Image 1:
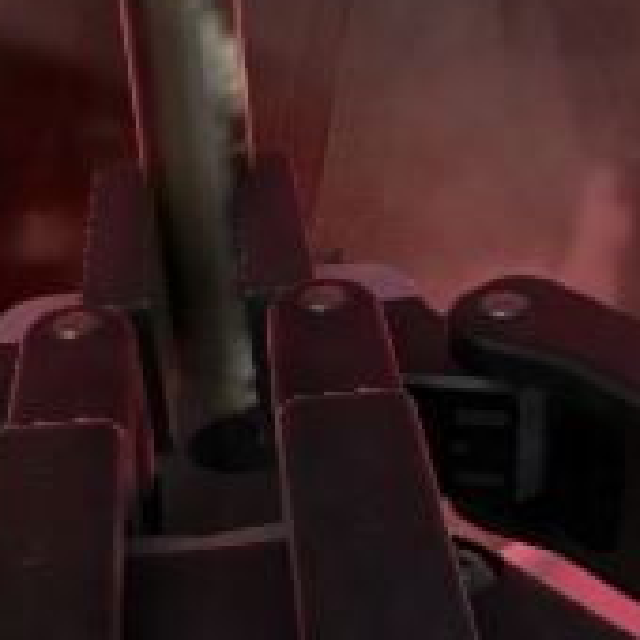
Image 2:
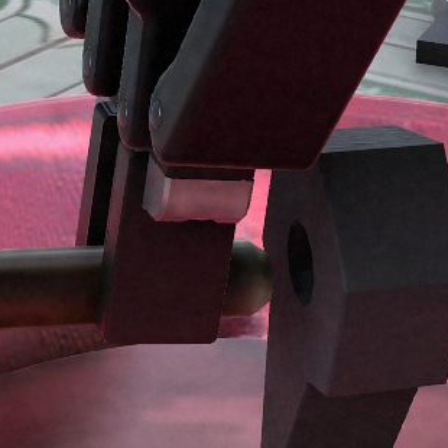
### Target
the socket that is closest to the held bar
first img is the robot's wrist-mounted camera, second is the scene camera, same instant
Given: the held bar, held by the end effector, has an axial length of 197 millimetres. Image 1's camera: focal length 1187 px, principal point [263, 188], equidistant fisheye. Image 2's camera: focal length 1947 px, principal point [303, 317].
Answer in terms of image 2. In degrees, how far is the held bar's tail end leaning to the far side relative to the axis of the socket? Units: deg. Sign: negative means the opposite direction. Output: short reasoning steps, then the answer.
If it were straight, the held bar would be seen about 74° from end-on
It's seen about 71° from end-on
Its tail end leans 74 - 71 = 3° to the near side, so its leading end points to the far side
Answer: -3
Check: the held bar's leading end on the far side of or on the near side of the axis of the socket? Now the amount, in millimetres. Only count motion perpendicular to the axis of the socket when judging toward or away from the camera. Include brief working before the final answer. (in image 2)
Image 2: leading end at [272, 277], socket at [300, 263]
Image 1: leading end at [226, 403], socket at [242, 444]
Let g be the gap along the axis, d the offset away from image 2's camera, and s the offset downward in image 2
s ≈ 2.2 mm
In image 2 it looks 5.7 mm out along the axis: 0.96 g + 0.29 d = 5.7
In image 1 it looks -1.8 mm across the axis (right is positive): 0.9 d - 0.44 s = -1.8
Solving: g = 6.2 mm, d = -0.9 mm
Answer: 0.9 mm to the near side
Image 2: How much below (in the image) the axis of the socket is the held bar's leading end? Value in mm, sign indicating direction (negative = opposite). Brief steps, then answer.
Leading end at [272, 277], socket at [300, 263]
Gap along the axis ≈ 6.2 mm
Pushed straight in, it lands at [302, 274]
Its miss has a component of 11.2 px toward the bottom of the picture
Scale that way ≈ 5.13 px/mm
Offset = 11.2 / 5.13 = 2.2 mm
Answer: 2.2
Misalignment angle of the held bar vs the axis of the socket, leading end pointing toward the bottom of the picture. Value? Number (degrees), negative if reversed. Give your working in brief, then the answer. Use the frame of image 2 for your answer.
Leading end at [272, 277]
30 mm back along its center line: [121, 284]
If it were straight, that would be at [120, 292]
The difference has a component of 7.7 px toward the top of the picture
At about 5.29 px/mm, that's 7.7 / 5.29 = 1.5 mm
Its tail end leans asin(1.5 / 30) = 3° that way, so its leading end points toward the bottom of the picture
Answer: 3
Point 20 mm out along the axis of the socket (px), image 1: [232, 321]
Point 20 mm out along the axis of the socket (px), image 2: [201, 272]
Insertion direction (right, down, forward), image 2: [0.95, -0.10, 0.29]
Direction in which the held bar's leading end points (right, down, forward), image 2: [0.94, -0.05, 0.34]
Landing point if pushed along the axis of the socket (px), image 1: [230, 440]
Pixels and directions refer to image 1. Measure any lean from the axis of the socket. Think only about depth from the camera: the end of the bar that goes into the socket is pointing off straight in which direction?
Away from the camera
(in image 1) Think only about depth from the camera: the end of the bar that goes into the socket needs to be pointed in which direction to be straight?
Toward the camera
